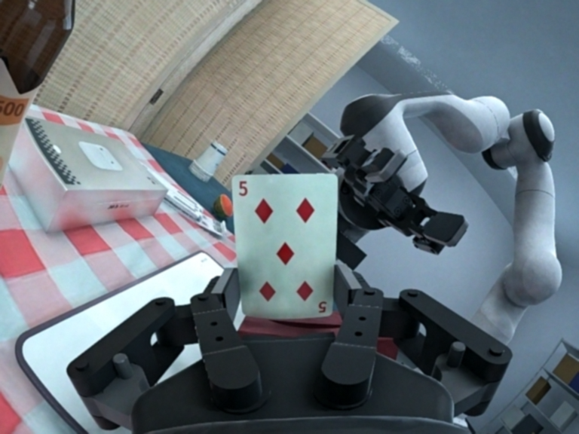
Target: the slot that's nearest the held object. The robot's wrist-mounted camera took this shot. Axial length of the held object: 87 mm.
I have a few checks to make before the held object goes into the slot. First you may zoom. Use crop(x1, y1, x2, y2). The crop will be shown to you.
crop(110, 130, 370, 390)
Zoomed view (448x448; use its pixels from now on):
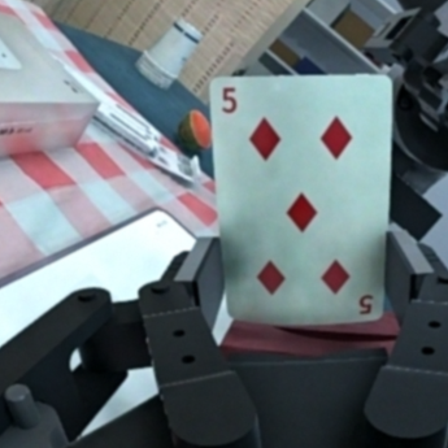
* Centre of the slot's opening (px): (355, 337)
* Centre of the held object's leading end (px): (304, 322)
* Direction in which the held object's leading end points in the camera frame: [0.01, 0.97, 0.23]
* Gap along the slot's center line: 5.8 mm
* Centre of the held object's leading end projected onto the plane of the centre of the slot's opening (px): (303, 337)

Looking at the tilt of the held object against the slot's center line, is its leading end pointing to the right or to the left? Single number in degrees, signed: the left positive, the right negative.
-4

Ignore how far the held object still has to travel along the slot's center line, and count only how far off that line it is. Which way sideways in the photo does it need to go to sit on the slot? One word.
right

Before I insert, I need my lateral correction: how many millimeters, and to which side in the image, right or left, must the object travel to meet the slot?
19.0 mm, right

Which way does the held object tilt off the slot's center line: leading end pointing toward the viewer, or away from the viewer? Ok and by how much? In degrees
Away, 14°

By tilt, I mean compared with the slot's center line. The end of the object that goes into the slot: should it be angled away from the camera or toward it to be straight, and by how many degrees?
Toward the camera, 14°

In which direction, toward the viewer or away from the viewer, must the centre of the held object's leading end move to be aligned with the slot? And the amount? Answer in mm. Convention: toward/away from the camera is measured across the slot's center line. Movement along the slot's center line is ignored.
Away, 4.5 mm

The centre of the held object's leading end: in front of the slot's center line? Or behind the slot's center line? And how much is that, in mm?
In front, 4.5 mm
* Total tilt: 15°
